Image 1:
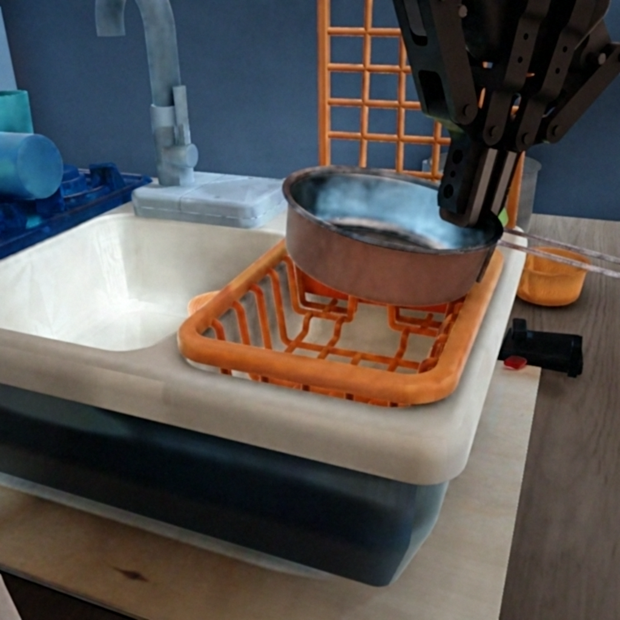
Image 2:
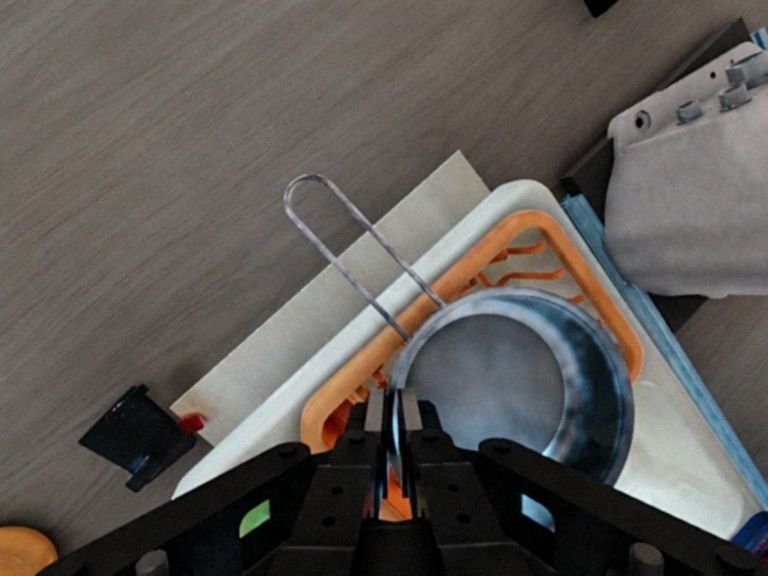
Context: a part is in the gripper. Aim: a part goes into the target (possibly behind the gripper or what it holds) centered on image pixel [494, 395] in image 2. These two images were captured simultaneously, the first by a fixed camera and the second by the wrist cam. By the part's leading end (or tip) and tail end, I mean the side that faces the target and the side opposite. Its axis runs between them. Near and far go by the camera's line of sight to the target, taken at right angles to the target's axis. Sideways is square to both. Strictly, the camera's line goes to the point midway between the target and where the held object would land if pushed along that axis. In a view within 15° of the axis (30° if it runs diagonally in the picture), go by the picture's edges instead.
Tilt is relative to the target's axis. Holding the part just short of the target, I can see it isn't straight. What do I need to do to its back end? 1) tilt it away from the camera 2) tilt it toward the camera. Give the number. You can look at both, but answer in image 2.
1
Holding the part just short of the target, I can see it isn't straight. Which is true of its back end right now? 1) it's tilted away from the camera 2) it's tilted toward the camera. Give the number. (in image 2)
2
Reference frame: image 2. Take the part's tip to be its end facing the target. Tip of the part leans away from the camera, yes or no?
Yes
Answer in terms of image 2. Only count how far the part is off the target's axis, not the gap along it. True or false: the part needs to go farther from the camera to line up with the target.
True
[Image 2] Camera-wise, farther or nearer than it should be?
Nearer
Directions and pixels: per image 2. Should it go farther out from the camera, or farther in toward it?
Farther out from the camera, 10.4 mm.
